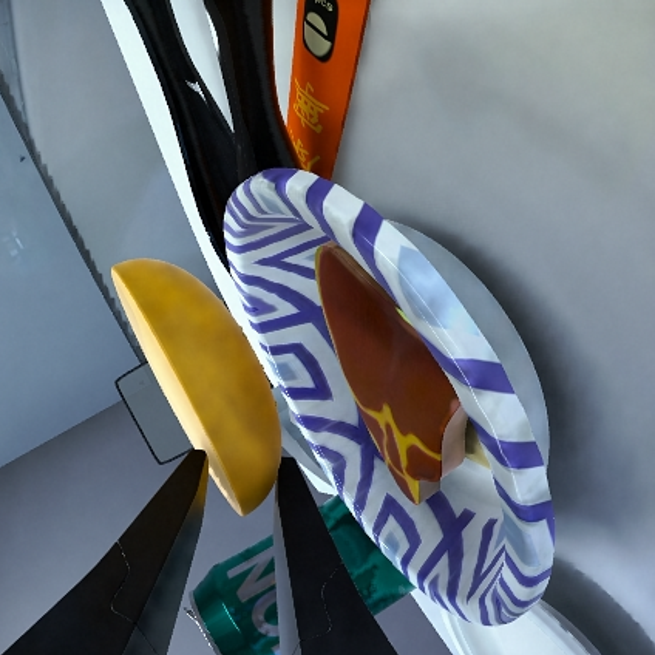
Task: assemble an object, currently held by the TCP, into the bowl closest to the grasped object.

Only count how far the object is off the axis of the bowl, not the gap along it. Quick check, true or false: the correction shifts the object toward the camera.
False

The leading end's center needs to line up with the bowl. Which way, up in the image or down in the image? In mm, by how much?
down, 30.2 mm

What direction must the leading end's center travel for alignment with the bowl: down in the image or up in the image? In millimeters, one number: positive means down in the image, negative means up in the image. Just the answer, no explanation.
+30.2

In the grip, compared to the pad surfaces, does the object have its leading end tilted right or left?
right

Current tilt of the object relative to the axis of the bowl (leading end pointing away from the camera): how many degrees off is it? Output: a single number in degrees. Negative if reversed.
+4

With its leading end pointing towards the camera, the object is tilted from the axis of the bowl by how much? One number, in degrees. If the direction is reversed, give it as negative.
-4

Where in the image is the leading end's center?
(247, 357)

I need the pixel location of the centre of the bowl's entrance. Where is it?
(351, 422)

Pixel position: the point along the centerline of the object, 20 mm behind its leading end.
(180, 392)

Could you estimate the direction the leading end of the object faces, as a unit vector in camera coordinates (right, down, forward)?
[0.86, -0.46, 0.21]

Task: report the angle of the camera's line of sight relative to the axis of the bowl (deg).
74 degrees

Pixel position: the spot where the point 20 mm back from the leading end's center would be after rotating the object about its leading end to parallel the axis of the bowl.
(181, 393)

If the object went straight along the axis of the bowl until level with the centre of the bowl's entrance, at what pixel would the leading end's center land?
(310, 323)
